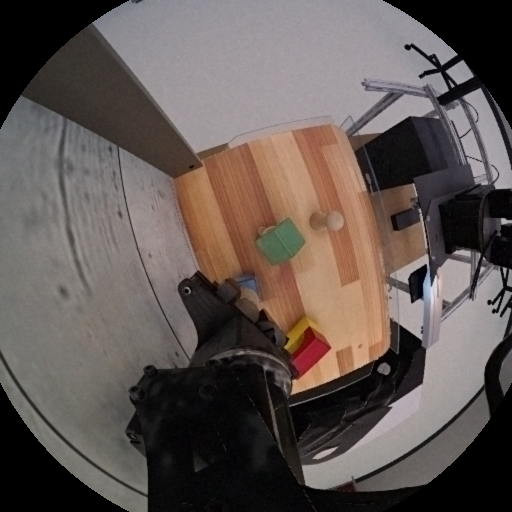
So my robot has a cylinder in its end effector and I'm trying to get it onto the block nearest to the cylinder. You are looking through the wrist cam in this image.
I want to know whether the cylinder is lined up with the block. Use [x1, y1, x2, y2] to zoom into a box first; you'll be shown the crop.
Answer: [210, 230, 310, 330]
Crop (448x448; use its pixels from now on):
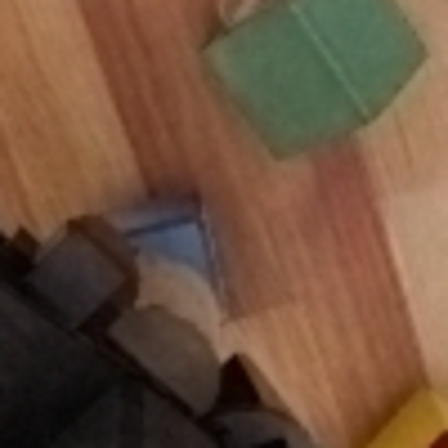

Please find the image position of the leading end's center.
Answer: [149, 317]

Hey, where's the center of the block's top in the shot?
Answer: [159, 284]

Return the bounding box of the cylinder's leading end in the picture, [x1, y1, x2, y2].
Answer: [81, 253, 218, 378]

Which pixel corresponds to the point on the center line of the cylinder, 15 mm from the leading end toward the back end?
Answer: [145, 346]

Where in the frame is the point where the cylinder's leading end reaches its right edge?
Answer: [218, 322]

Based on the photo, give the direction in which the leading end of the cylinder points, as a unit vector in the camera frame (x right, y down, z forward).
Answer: [0.00, -0.16, 0.99]

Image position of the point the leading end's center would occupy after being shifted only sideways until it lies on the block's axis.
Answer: [156, 333]

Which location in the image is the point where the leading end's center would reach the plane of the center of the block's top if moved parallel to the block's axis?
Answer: [153, 270]

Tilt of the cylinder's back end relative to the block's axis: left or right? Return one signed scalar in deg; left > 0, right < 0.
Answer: 2

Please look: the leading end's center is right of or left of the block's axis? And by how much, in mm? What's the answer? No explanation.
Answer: 1.7 mm left

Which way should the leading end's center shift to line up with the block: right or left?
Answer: Right

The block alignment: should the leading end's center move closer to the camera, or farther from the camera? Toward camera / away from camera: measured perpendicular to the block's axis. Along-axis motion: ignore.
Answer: Farther

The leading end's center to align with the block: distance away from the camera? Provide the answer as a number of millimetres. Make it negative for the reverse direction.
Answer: 3.5
